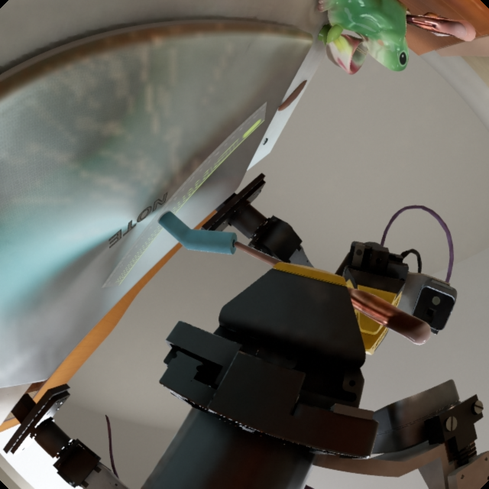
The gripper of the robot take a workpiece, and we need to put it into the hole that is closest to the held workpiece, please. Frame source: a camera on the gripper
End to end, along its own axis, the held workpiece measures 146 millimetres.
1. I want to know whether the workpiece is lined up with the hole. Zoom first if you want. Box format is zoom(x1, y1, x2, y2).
zoom(190, 190, 290, 290)
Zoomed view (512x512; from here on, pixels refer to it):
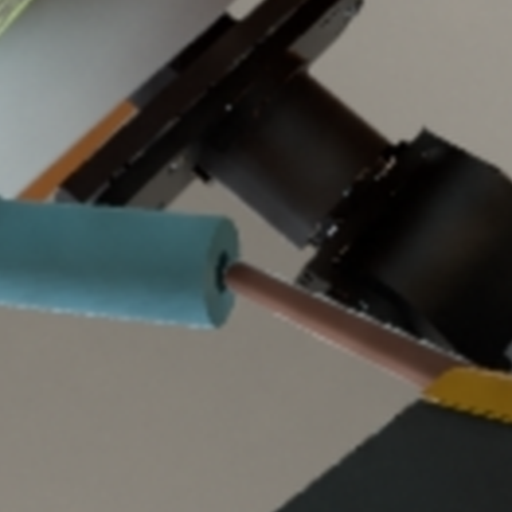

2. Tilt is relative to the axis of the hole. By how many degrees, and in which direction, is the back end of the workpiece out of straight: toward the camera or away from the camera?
17°, toward the camera

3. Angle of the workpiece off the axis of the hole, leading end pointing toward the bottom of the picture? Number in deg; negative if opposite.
-18

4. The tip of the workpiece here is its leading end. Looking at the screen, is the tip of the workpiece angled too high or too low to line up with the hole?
Too high

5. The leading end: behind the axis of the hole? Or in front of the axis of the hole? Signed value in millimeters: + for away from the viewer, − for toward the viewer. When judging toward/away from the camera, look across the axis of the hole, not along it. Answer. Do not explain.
-1.9

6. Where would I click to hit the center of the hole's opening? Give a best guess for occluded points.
(222, 272)

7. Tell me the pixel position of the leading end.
(227, 270)

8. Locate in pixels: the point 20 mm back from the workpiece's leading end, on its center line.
(336, 327)

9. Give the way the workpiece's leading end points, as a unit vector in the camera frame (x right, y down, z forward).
[-0.77, -0.39, 0.51]

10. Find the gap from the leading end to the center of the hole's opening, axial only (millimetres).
1.3 mm

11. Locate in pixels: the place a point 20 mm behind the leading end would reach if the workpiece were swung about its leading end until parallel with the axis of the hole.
(362, 283)

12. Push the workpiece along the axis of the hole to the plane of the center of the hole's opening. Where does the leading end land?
(219, 270)
